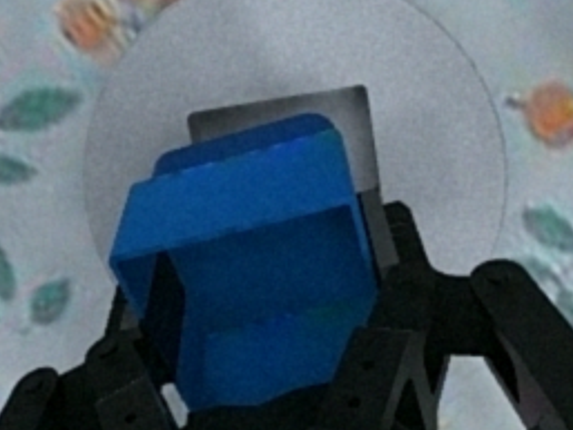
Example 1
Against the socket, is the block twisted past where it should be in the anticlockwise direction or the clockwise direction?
anticlockwise
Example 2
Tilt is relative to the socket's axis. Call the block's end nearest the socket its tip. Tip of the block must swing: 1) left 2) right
2
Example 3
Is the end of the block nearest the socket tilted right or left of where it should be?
left
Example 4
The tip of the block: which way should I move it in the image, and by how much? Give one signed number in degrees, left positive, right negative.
-5.8°
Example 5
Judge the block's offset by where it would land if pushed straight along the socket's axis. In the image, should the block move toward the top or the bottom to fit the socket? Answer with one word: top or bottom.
top
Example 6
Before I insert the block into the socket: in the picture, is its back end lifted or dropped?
Dropped
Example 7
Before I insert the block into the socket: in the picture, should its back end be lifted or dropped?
Lifted
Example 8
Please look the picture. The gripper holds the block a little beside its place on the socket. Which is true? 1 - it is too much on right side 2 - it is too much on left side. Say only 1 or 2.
2
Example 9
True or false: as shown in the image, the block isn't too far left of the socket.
False
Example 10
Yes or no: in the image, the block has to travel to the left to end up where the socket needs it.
No
